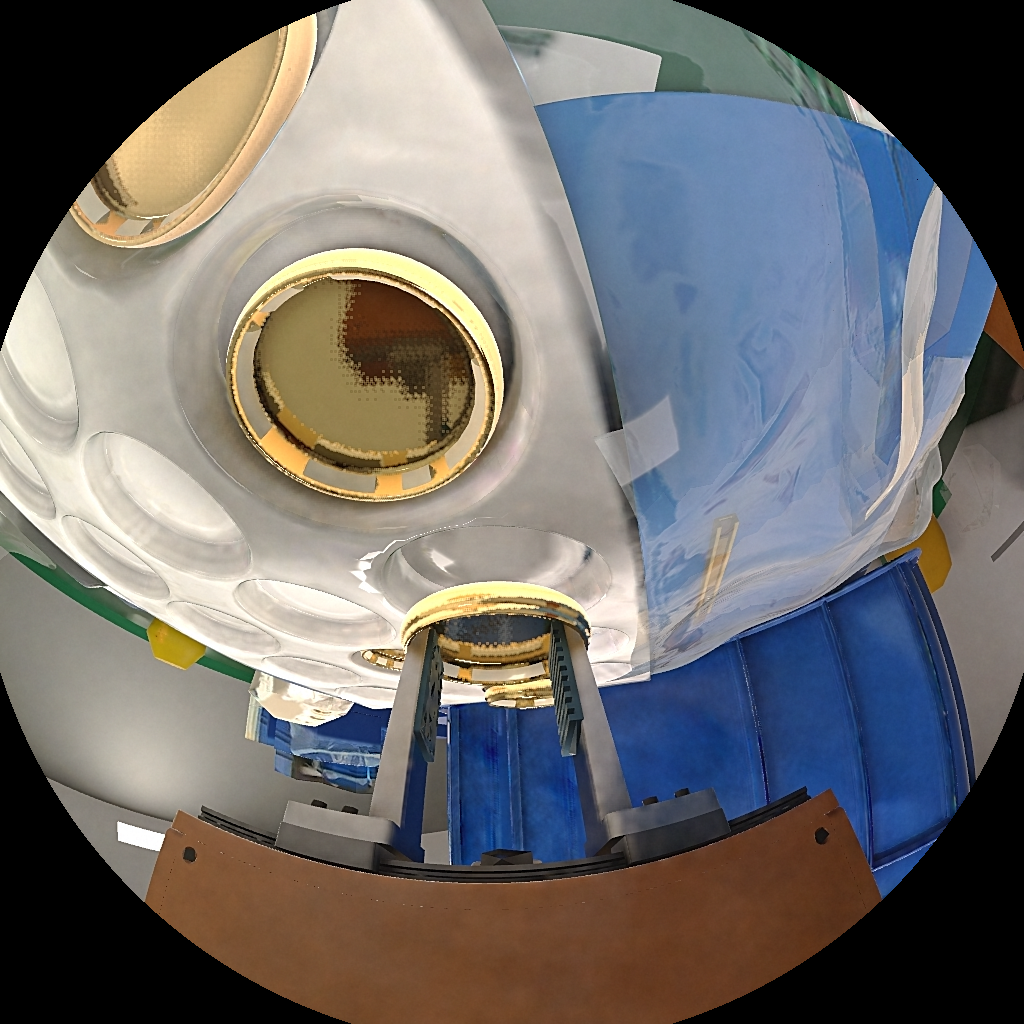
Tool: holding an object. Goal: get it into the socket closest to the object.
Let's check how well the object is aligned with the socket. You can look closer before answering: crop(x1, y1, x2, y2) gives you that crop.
crop(330, 370, 710, 750)
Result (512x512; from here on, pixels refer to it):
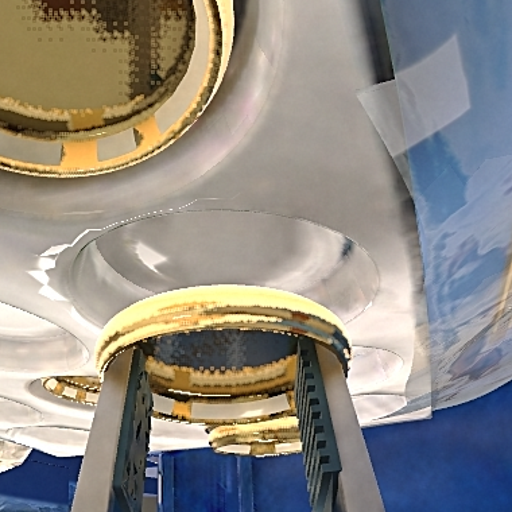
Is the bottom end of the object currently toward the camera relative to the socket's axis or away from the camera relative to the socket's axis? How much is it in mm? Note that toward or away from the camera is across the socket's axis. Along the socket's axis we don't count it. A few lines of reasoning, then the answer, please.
Leading end at [223, 350], socket at [224, 302]
Gap along the axis ≈ 12.5 mm
Pushed straight in, it lands at [222, 308]
Its miss has a component of 6.1 px away from the camera
Scale that way ≈ 1.51 px/mm
Offset = 6.1 / 1.51 = 4.0 mm
So: Away, 4.0 mm
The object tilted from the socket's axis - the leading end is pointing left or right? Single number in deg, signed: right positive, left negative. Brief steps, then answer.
Leading end at [223, 350]
10 mm back along its center line: [224, 384]
If it were straight, that would be at [224, 385]
The difference has a component of 0.1 px right
At about 3.88 px/mm, that's 0.1 / 3.88 = 0.0 mm
Its tail end leans asin(0.0 / 10) = 0° that way
So: 0
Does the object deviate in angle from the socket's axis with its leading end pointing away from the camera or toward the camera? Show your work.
If it were straight, the object would be seen about 70° from end-on
It's seen about 63° from end-on
Its tail end leans 70 - 63 = 7° toward the camera, so its leading end points away from the camera
So: Away
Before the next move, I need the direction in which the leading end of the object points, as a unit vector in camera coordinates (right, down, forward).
[-0.05, -0.70, 0.71]
